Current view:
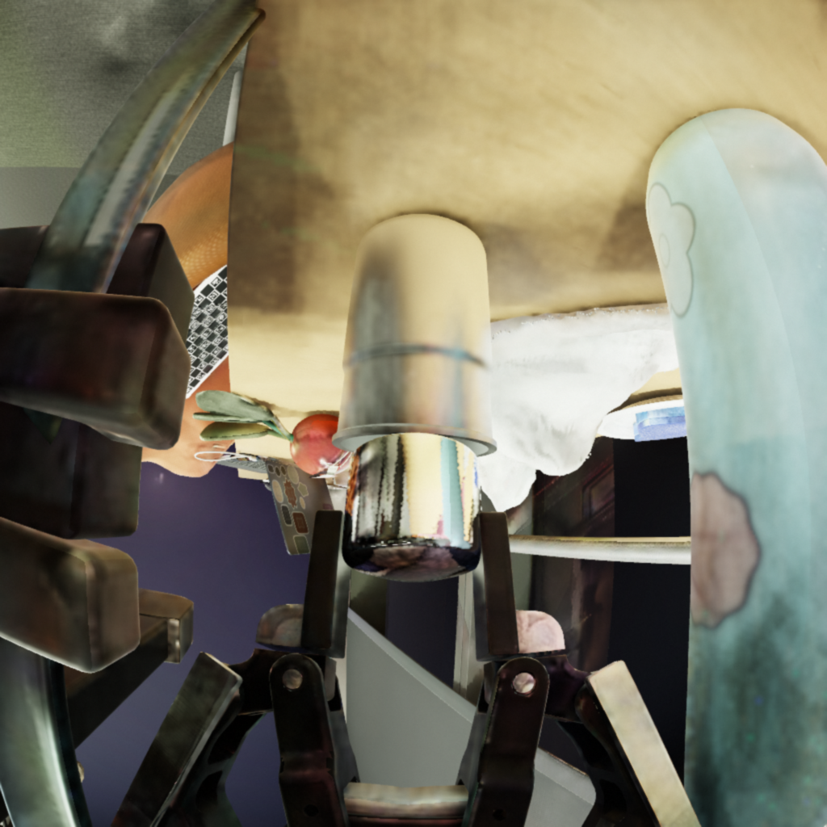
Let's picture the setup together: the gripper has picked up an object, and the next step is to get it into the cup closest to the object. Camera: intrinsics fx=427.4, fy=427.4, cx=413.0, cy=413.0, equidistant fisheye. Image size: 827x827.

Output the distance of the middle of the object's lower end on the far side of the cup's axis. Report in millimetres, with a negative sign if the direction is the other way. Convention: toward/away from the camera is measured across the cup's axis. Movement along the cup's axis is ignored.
-23.7
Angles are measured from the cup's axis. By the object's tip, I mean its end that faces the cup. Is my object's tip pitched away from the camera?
Yes.
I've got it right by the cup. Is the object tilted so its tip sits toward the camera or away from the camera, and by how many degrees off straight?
Tip away from the camera, 22.1°
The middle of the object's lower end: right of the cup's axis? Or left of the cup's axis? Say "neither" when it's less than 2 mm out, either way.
neither
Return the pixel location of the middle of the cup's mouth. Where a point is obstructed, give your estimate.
(414, 447)
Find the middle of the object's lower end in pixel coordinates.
(414, 466)
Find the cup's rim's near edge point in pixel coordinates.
(414, 433)
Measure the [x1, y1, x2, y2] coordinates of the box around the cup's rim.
[340, 432, 488, 457]
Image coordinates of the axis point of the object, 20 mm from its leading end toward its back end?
(412, 530)
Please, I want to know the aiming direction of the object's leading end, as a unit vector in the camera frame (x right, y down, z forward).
[0.03, -0.81, 0.59]
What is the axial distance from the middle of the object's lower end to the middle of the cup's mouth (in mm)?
9.4
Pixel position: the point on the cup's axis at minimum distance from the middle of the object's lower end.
(413, 474)
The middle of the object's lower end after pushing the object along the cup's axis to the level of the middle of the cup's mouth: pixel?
(415, 434)
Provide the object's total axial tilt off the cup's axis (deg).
22.2
